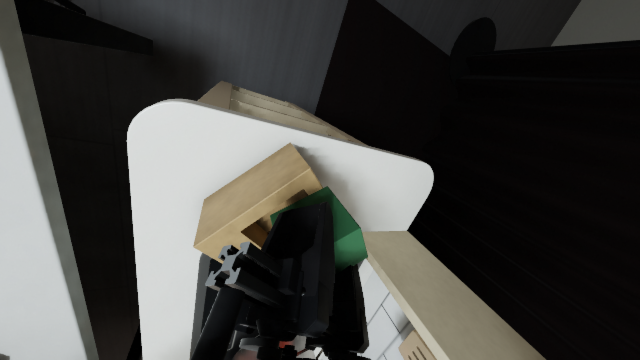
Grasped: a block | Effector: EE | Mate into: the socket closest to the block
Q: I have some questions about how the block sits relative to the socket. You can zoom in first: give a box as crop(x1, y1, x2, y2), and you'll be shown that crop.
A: crop(210, 80, 420, 290)
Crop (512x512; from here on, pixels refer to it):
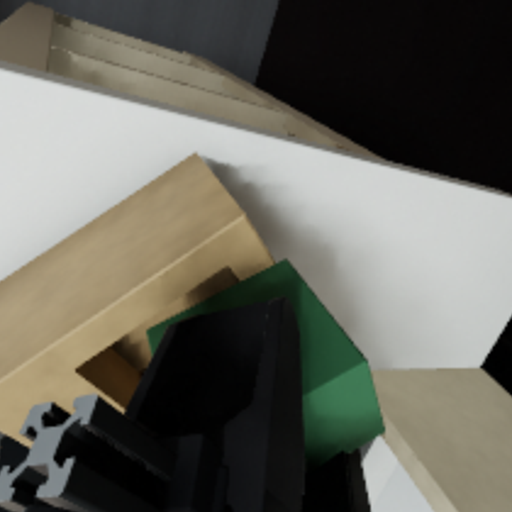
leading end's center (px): [234, 326]
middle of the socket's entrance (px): [186, 352]
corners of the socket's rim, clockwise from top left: [73, 370], [228, 264], [281, 337], [150, 429]
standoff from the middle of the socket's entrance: 1 mm
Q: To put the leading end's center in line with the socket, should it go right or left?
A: left
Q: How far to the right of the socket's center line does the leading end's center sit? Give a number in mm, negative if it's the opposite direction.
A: 14
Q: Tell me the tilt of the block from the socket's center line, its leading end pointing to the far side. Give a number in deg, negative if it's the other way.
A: -0.7
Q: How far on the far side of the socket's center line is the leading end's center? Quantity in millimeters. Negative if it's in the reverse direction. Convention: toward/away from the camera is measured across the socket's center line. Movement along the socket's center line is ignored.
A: -2
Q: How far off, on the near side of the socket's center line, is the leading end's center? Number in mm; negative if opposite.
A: 2
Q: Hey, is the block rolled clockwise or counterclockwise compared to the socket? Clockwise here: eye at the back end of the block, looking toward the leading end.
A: clockwise
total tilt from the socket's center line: 0.8°
